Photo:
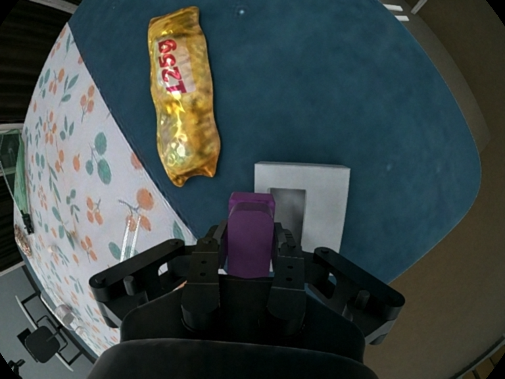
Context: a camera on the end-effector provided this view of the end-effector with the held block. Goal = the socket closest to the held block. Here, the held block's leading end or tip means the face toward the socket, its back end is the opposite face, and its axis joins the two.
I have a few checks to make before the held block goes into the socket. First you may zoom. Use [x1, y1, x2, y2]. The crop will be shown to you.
[160, 130, 340, 310]
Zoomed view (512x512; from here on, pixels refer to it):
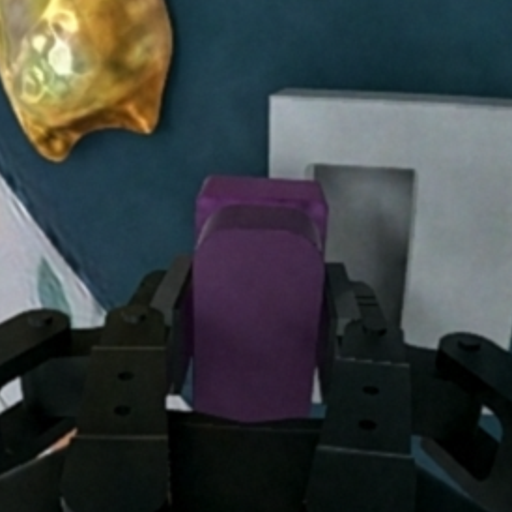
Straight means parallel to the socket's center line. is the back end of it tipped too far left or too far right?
right
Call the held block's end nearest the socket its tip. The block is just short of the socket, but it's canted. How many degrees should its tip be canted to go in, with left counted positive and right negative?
-11°
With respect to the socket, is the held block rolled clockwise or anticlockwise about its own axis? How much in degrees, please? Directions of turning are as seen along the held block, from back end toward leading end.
2° clockwise
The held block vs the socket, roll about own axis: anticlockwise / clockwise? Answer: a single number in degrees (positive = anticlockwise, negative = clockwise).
-2
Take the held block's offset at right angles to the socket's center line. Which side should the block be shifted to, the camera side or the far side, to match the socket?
The camera side, 9 mm.
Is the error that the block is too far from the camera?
Yes
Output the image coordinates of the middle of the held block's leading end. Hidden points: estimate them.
(258, 286)
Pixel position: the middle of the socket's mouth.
(355, 272)
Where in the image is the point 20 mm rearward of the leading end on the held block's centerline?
(256, 319)
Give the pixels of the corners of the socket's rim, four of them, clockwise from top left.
(304, 162), (419, 169), (399, 369), (298, 361)
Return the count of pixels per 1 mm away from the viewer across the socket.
3.2
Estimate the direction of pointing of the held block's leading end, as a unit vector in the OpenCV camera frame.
[0.02, -0.23, 0.97]
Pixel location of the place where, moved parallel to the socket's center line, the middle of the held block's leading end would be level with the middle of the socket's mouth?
(267, 270)
